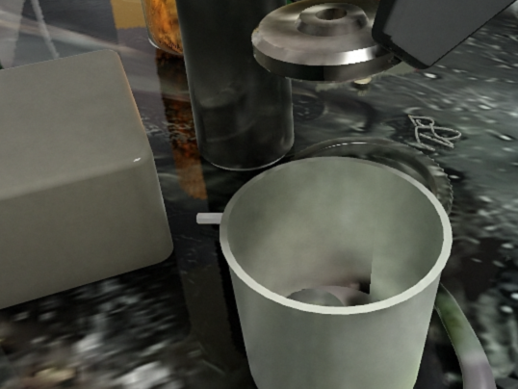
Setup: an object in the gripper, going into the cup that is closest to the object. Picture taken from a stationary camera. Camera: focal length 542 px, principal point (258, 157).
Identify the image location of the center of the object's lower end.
(332, 48)
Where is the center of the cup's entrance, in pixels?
(332, 221)
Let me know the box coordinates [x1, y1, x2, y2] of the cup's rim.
[227, 160, 443, 306]
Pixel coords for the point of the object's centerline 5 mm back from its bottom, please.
(331, 24)
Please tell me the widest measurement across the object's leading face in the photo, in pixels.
160 px
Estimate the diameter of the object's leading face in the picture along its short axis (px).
67 px
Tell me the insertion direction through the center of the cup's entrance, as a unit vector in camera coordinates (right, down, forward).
[0.07, 0.82, 0.57]
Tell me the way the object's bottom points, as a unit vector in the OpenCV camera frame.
[0.10, 0.81, 0.58]
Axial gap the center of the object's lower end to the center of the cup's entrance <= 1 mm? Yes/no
no
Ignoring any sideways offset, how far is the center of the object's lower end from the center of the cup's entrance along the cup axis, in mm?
52.5 mm
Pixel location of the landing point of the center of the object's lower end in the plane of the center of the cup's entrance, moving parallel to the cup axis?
(331, 242)
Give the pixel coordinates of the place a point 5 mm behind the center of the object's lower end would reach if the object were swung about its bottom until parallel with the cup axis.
(332, 23)
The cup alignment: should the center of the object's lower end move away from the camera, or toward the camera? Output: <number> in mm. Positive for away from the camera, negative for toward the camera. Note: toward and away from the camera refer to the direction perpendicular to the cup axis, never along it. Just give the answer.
7.6
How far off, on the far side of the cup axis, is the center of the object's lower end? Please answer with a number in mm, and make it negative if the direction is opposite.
-7.6
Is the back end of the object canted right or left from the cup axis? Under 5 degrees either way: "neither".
neither
